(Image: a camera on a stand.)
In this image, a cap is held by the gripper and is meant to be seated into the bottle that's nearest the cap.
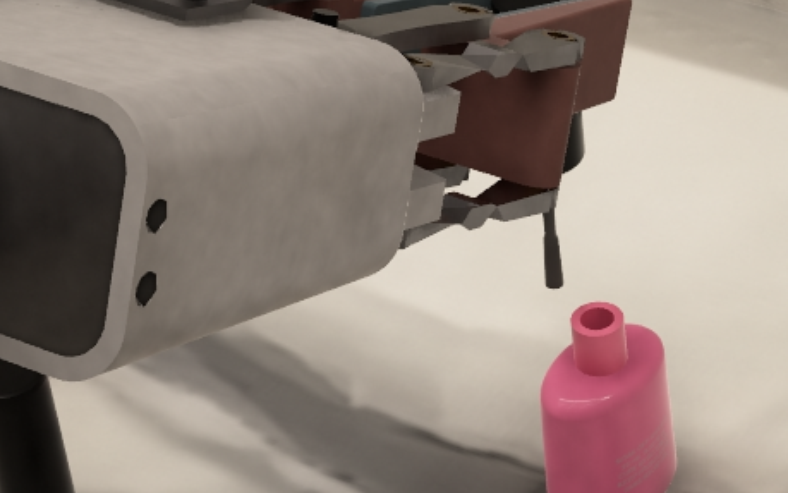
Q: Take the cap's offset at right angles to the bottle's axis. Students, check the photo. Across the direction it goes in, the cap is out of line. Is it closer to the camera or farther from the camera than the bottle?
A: Farther

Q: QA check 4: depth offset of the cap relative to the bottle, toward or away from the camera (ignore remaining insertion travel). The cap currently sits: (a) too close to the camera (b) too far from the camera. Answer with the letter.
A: b

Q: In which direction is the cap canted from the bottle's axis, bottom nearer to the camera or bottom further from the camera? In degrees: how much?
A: nearer, 1°

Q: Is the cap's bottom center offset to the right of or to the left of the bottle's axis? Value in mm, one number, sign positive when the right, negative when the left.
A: -8.0

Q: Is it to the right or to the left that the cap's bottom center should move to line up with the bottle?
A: right

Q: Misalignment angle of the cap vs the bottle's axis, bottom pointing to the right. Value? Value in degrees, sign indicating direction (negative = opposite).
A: -1

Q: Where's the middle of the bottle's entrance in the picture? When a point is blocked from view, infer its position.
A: [597, 318]

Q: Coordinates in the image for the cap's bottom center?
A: [554, 283]

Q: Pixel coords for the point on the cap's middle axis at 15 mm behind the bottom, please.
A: [549, 226]

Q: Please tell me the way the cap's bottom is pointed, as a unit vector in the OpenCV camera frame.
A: [0.08, 0.79, 0.61]

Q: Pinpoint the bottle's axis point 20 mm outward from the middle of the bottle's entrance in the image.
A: [589, 244]

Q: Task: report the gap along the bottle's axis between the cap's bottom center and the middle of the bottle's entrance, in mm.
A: 7.7 mm

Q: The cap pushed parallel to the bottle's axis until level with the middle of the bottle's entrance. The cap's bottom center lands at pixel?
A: [557, 311]

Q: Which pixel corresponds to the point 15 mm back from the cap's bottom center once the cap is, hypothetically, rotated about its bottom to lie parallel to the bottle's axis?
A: [548, 226]
